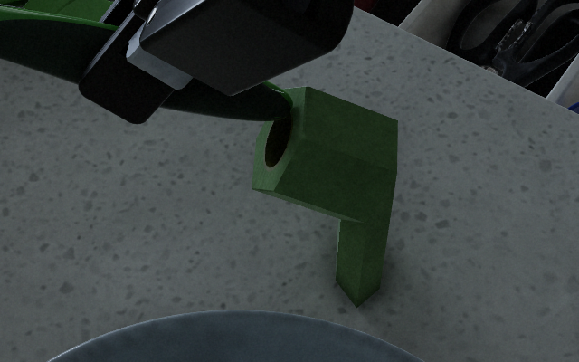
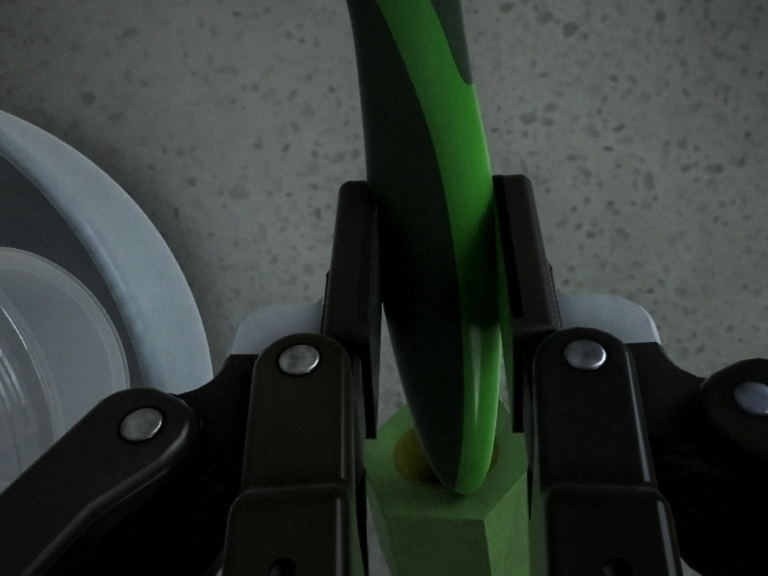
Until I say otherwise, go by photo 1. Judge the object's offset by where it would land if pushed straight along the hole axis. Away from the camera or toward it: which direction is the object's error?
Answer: Toward the camera.
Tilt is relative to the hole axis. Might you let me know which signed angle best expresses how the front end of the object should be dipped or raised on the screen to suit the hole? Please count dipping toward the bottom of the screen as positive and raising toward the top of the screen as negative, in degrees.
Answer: +5°
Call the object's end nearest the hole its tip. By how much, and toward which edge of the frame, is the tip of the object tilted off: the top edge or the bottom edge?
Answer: 5° toward the top edge
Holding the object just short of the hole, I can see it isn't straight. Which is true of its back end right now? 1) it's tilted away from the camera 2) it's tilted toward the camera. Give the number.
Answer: 1
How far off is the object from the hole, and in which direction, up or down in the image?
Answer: 10.1 mm up
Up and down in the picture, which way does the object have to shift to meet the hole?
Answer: Down
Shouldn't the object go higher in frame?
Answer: No
